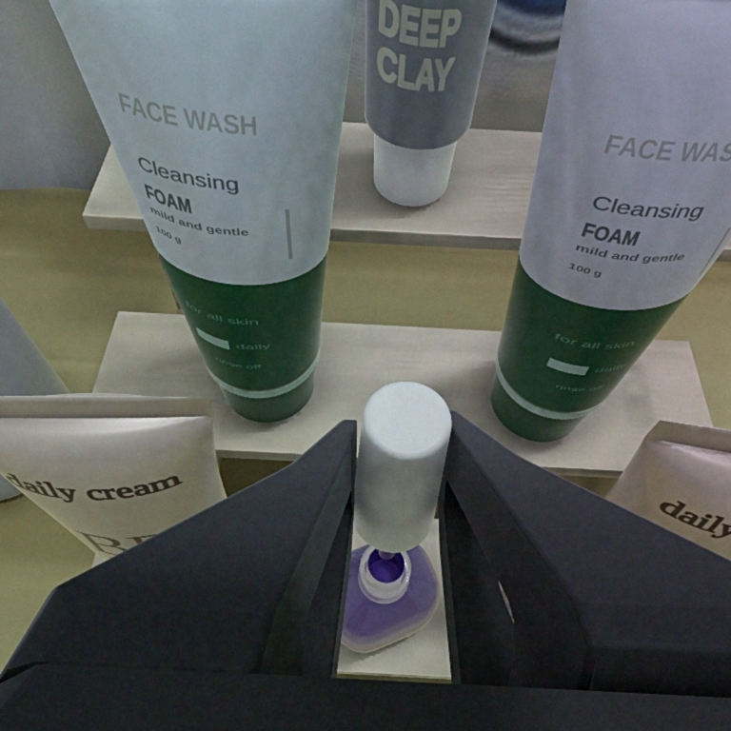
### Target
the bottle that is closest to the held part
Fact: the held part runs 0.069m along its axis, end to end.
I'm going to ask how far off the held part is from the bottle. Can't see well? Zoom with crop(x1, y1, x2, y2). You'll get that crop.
crop(330, 490, 430, 590)
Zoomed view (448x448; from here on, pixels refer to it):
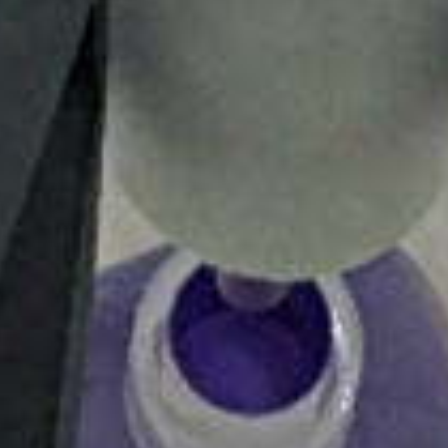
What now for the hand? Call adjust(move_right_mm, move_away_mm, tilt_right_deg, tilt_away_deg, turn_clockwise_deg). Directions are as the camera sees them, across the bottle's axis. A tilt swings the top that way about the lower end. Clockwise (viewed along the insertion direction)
adjust(0.5, -1.7, 1, -1, 0)
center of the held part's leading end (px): x=251, y=283
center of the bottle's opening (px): x=251, y=329
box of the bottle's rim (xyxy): [170, 248, 332, 412]
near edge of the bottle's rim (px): x=235, y=411
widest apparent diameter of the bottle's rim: 165 px
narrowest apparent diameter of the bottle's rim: 158 px
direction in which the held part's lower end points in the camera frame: [-0.02, 0.56, 0.83]
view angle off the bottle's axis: 16°
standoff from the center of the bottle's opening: 2.8 mm
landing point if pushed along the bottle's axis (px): x=248, y=297
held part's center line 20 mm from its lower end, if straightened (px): x=273, y=166
